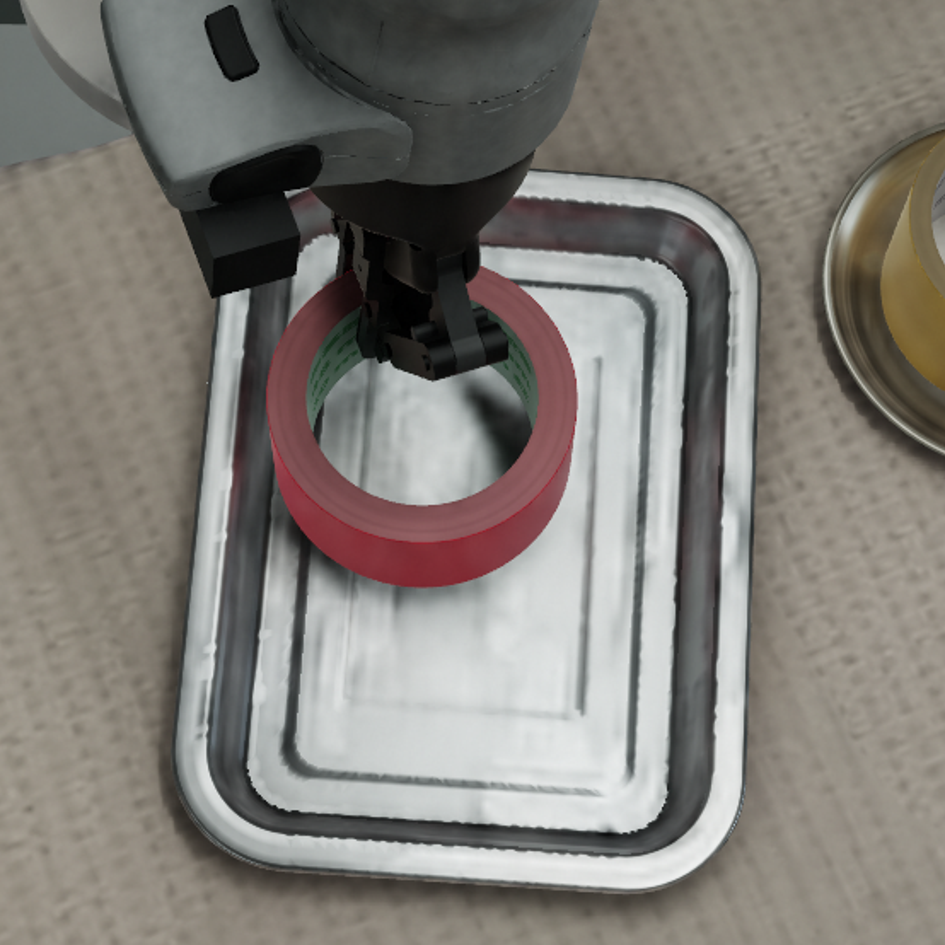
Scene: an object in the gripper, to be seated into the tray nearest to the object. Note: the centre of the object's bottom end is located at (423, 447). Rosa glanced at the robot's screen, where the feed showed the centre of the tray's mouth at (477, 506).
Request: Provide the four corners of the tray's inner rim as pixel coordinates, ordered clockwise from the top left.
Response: (263, 176), (730, 214), (706, 860), (200, 826)

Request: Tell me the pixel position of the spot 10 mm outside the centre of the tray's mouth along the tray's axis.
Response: (478, 495)

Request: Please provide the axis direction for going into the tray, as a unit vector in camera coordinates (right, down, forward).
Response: [-0.08, 0.34, 0.94]

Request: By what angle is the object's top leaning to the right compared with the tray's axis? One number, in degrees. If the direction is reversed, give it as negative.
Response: -2

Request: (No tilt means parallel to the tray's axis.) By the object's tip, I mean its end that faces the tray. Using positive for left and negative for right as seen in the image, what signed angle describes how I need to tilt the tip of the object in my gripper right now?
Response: 2°

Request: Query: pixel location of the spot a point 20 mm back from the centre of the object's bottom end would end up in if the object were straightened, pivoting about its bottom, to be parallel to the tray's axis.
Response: (424, 424)

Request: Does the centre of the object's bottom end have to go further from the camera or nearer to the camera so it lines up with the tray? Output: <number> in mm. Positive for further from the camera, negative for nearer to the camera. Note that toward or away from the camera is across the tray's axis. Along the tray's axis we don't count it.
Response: -19

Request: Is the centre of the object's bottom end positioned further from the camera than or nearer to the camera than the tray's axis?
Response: Further

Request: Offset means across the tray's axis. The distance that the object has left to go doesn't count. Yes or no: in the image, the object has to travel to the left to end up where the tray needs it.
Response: No

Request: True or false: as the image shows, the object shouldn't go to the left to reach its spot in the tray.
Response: True

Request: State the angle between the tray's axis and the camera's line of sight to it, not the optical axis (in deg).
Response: 21°

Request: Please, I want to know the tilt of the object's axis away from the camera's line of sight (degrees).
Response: 21°

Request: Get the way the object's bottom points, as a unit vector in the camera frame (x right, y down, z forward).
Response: [-0.05, 0.32, 0.95]

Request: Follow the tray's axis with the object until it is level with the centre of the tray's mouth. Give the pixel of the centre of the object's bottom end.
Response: (422, 449)

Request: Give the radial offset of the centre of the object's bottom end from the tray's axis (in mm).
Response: 28 mm
